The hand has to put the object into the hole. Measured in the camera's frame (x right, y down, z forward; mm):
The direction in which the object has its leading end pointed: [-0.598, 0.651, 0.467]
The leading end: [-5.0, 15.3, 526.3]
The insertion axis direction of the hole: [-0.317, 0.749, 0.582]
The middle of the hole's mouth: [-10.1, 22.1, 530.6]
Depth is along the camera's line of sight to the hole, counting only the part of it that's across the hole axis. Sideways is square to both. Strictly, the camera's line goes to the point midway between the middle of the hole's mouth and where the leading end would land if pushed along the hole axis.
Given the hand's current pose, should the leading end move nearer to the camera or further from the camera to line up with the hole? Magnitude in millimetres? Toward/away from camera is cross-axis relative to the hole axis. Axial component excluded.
nearer, 1 mm
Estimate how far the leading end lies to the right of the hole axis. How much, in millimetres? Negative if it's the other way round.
2
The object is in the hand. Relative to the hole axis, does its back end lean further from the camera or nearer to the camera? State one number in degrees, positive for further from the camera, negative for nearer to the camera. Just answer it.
6
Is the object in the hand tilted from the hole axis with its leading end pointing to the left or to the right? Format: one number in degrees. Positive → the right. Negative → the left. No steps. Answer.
-17
